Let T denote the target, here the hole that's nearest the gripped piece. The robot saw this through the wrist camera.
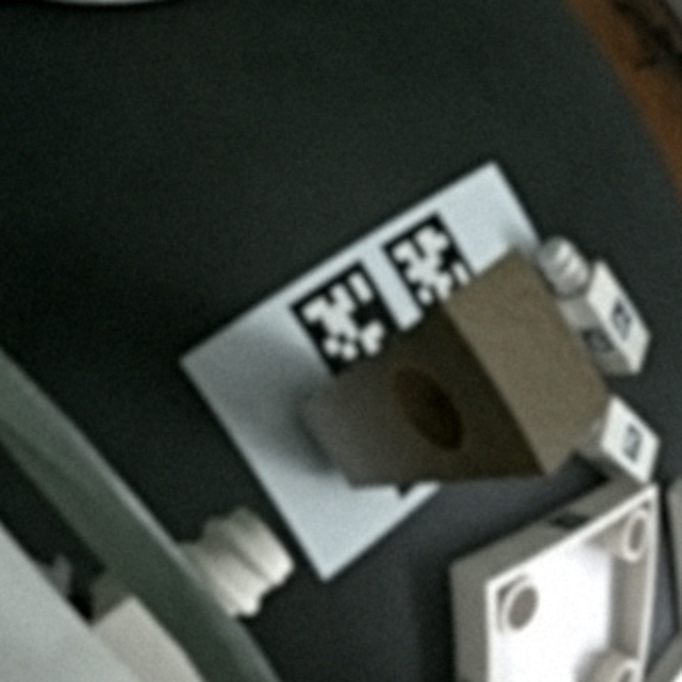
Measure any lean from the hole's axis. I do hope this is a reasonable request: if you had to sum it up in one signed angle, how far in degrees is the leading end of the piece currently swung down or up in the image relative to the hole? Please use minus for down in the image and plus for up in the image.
+3°
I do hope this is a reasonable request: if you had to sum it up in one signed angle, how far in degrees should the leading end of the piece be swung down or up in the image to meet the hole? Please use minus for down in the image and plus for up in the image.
-3°
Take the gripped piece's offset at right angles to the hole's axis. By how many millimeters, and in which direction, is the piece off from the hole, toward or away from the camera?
6 mm away from the camera
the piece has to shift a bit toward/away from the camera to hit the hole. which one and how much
toward, 6 mm
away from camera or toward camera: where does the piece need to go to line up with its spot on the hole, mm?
toward camera, 6 mm
